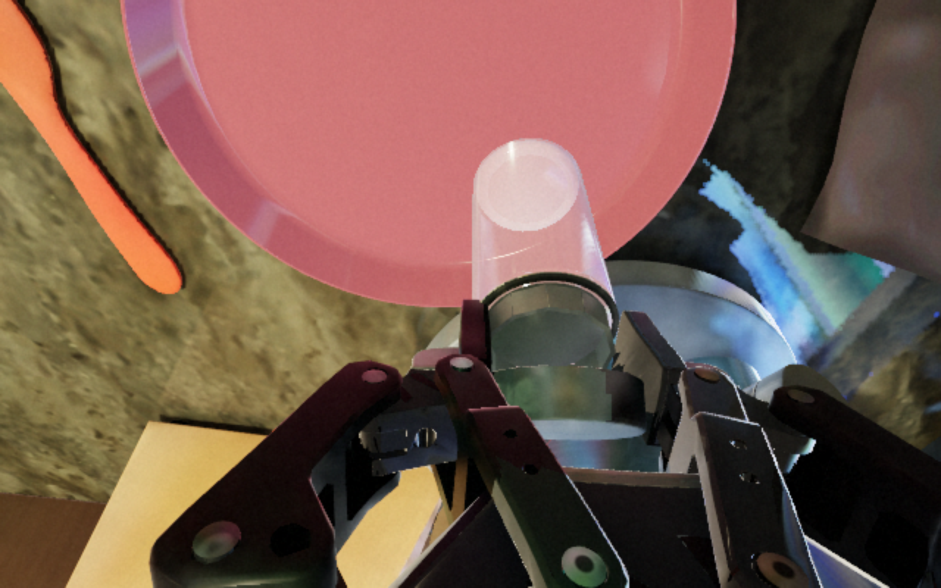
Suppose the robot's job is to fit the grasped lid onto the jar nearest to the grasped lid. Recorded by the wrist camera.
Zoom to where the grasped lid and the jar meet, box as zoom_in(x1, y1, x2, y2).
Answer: zoom_in(430, 240, 730, 540)
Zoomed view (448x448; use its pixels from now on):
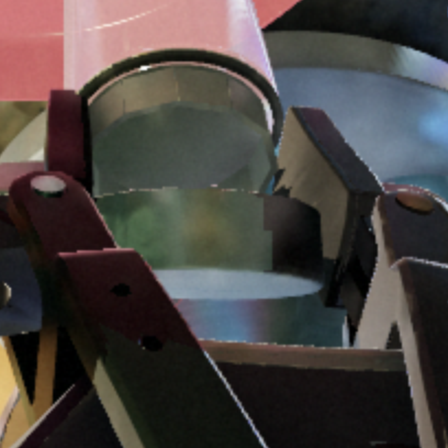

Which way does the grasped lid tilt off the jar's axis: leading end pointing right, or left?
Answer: Right

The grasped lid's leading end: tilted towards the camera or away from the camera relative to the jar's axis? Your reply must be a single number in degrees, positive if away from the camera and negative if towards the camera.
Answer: -27

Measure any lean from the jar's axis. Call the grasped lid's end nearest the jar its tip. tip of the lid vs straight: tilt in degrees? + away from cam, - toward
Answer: -27°

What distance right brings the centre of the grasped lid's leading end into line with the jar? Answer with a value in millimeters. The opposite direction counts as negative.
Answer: -1.9

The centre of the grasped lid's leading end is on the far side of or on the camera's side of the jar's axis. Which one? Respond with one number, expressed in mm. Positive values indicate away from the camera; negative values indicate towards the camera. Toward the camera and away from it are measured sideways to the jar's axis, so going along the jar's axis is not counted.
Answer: -0.2

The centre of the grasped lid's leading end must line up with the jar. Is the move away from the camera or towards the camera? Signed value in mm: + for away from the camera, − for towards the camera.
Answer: 0.2
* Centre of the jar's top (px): [177, 171]
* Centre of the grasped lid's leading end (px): [193, 214]
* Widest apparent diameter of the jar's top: 198 px
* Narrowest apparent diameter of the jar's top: 129 px
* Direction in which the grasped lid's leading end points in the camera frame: [0.04, -0.94, 0.34]
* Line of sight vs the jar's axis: 49°
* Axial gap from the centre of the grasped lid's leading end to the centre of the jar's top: 10.7 mm
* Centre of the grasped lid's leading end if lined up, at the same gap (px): [182, 216]
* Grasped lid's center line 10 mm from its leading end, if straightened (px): [200, 261]
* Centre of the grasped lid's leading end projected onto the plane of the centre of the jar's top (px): [187, 169]
